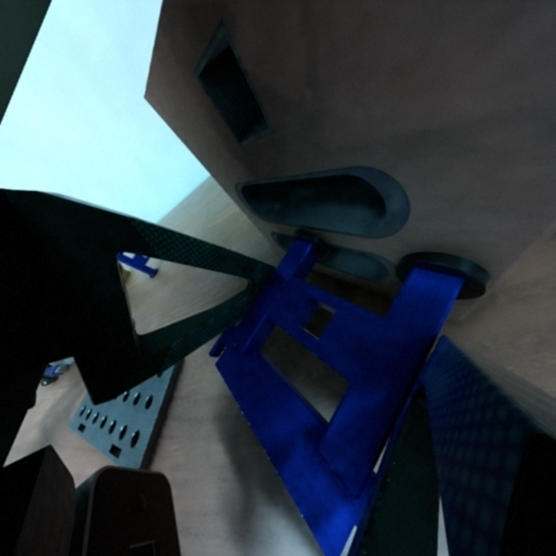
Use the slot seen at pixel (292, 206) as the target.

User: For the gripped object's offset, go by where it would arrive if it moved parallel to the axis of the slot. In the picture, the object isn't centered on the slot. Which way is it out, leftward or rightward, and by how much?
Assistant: Rightward, 36.1 mm
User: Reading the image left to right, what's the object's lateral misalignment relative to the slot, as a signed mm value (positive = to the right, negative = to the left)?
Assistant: +36.1 mm
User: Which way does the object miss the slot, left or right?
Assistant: right
